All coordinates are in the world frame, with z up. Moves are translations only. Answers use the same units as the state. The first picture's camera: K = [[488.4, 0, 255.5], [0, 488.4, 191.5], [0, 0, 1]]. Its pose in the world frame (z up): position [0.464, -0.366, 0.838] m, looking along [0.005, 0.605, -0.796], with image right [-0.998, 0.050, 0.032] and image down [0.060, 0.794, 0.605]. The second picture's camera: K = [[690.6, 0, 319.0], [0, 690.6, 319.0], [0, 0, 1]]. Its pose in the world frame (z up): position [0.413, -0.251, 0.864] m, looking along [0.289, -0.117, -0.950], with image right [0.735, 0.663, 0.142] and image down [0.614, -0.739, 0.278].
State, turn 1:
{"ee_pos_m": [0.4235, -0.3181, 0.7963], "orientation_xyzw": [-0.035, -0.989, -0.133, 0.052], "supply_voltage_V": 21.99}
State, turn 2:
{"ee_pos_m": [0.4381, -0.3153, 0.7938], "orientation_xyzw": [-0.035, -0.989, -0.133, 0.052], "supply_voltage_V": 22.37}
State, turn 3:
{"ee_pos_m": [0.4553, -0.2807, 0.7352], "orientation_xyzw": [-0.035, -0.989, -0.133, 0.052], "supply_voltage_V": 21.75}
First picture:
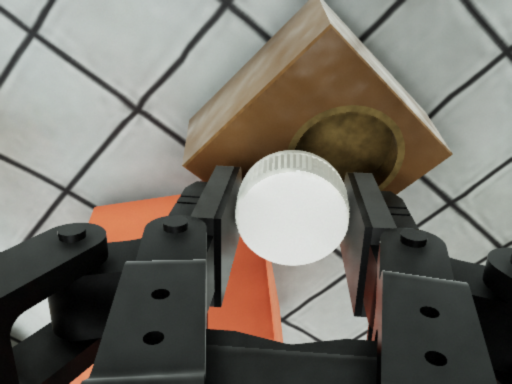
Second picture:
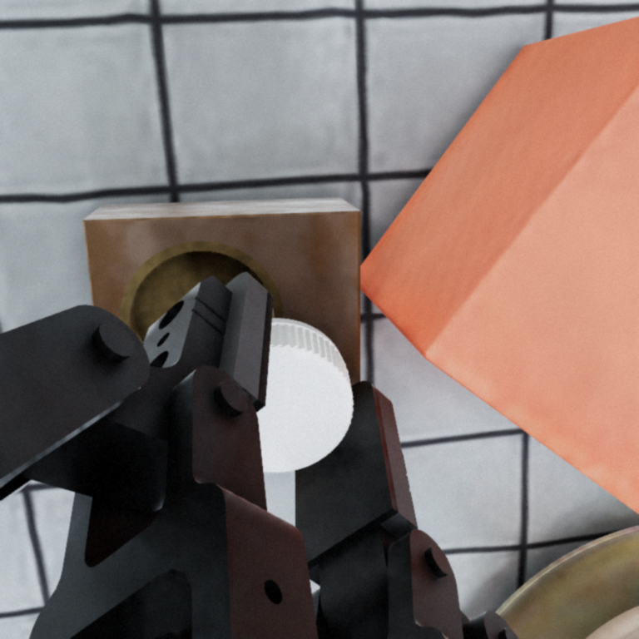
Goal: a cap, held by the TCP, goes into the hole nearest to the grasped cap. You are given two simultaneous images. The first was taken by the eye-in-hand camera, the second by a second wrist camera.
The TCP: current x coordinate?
0.4553
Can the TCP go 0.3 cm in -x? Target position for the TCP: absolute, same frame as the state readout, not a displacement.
[0.4523, -0.2807, 0.7352]
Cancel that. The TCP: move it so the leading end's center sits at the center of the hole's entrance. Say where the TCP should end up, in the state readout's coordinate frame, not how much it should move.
[0.4385, -0.2834, 0.7214]
